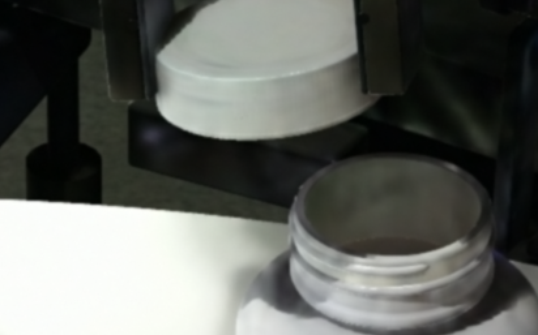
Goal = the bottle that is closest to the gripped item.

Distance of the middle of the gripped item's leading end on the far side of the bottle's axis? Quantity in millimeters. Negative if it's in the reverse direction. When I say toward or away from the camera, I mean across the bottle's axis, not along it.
-6.8
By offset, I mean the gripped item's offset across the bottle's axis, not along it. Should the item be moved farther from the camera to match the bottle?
Yes
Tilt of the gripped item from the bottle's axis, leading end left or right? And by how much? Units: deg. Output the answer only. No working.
right, 5 degrees
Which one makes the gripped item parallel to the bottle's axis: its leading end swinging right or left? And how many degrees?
left, 5 degrees
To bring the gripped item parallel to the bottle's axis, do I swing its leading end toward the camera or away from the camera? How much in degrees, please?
away, 8 degrees
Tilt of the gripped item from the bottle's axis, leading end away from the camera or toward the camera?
toward
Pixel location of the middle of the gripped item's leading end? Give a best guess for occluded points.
(272, 89)
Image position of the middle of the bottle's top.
(392, 205)
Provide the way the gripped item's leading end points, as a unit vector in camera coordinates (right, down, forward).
[0.12, 0.89, 0.45]
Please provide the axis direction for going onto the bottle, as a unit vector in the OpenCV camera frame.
[0.04, 0.82, 0.57]
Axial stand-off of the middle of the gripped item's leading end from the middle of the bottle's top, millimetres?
28.5 mm
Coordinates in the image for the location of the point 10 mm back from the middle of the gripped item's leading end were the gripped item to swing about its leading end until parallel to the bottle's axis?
(272, 39)
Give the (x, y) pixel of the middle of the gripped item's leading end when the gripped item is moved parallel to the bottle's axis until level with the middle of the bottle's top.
(274, 226)
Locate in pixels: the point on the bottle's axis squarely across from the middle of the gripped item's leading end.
(394, 68)
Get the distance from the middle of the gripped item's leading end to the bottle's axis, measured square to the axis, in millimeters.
21.9 mm
